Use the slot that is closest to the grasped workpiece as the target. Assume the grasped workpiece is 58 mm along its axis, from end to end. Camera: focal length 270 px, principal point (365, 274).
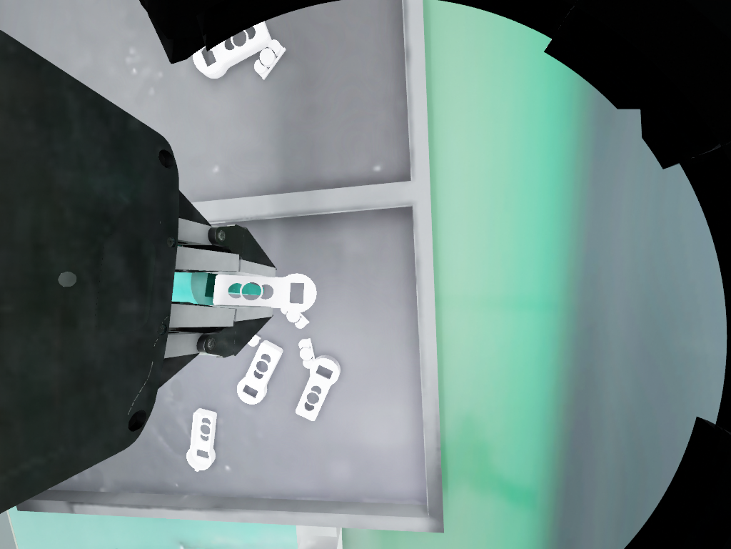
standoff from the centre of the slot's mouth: 3 mm
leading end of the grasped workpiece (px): (215, 290)
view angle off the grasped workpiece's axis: 77°
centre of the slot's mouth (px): (212, 280)
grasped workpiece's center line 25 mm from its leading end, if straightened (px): (256, 292)
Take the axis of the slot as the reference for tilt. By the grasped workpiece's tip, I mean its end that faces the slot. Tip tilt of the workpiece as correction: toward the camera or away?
As correction, the tip should be tilted 22° away from the camera.
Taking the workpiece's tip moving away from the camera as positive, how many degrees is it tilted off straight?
-22°
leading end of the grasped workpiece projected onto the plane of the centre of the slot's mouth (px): (210, 290)
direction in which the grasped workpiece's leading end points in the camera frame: [-0.96, -0.06, -0.26]
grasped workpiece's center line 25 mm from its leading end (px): (261, 292)
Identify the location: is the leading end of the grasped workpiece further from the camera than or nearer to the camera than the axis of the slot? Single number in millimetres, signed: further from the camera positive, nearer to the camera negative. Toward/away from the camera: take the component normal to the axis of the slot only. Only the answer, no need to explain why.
0
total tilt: 22°
